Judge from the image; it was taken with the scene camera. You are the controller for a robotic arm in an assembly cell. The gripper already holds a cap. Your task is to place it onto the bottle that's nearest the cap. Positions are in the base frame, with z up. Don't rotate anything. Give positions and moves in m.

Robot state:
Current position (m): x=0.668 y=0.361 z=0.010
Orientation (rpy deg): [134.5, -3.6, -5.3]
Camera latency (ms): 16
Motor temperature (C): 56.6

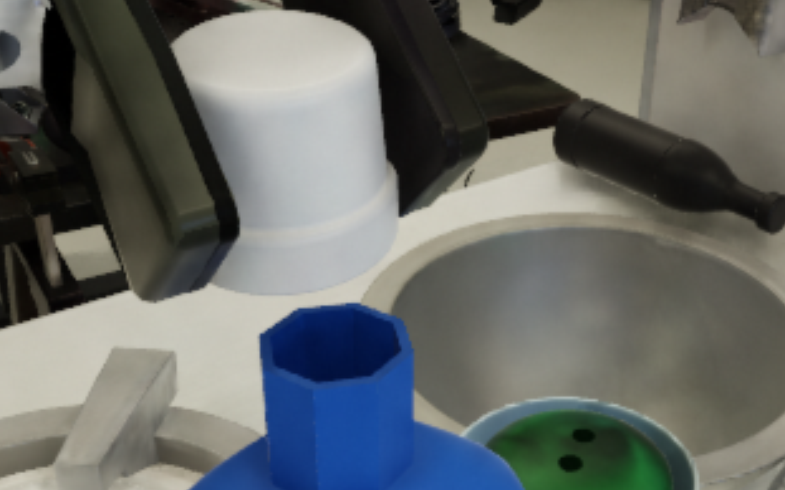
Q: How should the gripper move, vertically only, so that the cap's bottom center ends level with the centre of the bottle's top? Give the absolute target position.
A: x=0.668 y=0.361 z=-0.010
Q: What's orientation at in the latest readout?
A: [134.5, -3.6, -5.3]
